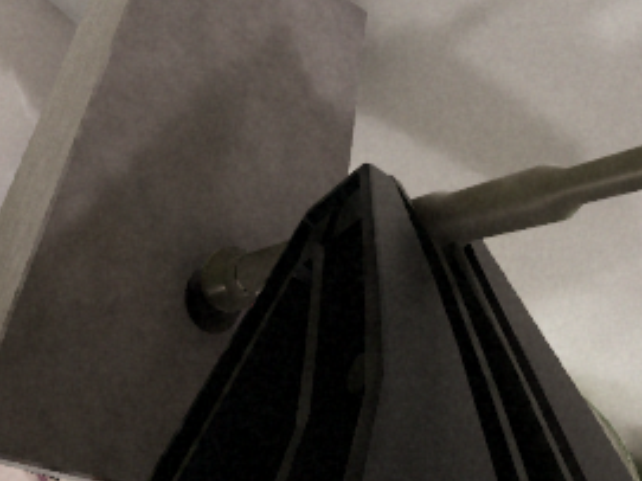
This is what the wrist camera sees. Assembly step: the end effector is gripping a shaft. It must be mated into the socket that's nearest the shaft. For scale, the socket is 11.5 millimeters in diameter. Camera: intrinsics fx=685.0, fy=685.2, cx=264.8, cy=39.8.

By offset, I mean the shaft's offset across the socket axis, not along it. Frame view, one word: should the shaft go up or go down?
down
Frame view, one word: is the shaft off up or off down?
up
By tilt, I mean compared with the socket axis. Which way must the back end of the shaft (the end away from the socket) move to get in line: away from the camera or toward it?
Away from the camera
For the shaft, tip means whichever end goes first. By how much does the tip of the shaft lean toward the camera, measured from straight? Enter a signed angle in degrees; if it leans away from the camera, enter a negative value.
-10.1°
